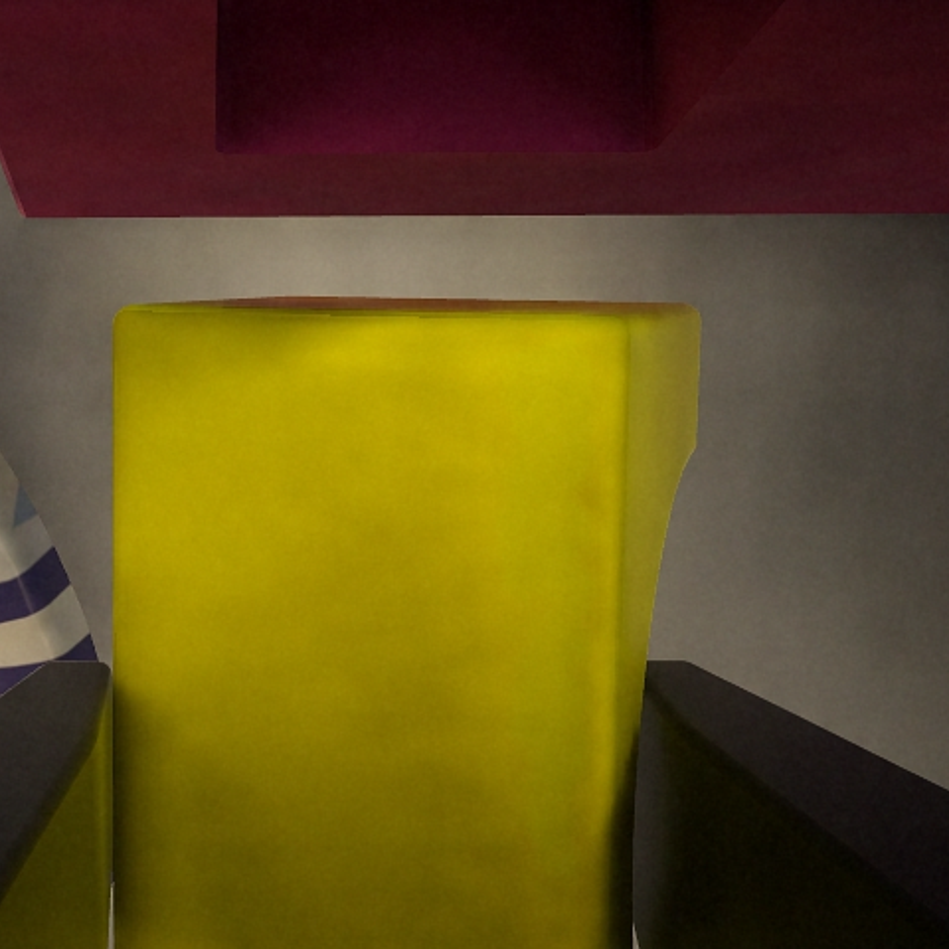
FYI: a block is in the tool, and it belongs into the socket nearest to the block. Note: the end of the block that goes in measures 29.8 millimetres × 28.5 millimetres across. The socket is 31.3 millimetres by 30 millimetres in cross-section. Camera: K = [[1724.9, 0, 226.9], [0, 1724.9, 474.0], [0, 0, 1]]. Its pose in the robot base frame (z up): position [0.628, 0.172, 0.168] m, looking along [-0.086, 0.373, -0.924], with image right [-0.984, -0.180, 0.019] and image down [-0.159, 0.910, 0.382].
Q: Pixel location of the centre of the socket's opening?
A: [466, 81]
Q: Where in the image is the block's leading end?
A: [425, 303]
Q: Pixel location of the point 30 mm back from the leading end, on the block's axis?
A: [414, 775]
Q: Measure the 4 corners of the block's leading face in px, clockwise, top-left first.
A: [106, 304], [281, 294], [703, 302], [630, 315]
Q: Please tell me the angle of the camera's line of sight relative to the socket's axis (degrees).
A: 70.9°
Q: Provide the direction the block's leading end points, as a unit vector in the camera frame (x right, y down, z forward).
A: [0.01, -0.99, -0.13]
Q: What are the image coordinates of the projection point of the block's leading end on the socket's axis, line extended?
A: [471, 301]
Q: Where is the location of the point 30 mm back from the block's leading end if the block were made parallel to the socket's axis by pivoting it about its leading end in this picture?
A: [436, 797]
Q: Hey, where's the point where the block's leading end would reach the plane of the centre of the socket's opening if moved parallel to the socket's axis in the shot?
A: [420, 83]
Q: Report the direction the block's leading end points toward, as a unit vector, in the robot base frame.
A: [0.16, -0.95, -0.26]
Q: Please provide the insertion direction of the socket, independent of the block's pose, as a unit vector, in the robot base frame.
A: [0.16, -0.86, -0.48]
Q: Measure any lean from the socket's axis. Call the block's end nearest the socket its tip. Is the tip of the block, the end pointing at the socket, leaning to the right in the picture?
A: Yes
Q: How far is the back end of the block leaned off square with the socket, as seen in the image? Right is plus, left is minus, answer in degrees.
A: -2.8°
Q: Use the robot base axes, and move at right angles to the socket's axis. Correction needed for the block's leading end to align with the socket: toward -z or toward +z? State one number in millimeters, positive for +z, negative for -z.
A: 0
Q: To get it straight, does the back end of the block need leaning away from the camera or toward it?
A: Toward the camera
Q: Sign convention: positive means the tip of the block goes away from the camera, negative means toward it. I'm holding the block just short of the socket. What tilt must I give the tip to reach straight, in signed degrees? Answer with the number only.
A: 13.6
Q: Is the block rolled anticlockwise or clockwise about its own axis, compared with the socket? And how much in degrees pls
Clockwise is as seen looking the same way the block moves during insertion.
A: Anticlockwise, 23.5°
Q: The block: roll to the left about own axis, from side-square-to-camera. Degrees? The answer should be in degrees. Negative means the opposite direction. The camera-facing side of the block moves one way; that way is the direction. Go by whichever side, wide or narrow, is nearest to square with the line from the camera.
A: 16.0
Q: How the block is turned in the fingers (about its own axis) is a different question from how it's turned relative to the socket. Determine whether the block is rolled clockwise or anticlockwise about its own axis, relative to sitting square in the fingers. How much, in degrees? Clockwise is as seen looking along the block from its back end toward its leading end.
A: Anticlockwise, 23.2°
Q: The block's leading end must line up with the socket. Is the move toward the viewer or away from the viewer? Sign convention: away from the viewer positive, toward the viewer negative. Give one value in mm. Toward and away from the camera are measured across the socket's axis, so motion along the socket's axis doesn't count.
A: 0
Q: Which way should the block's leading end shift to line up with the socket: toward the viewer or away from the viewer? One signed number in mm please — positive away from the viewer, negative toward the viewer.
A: 0
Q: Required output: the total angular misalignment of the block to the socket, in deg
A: 13.9°
